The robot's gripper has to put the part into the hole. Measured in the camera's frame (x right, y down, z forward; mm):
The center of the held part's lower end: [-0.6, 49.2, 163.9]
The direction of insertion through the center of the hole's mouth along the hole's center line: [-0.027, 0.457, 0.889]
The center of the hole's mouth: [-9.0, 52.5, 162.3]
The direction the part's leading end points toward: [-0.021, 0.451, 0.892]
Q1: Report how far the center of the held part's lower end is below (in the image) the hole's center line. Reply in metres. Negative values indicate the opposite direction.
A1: -0.0037

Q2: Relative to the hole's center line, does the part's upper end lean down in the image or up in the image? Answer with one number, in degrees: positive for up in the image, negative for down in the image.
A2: 0

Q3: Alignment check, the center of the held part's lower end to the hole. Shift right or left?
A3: Left
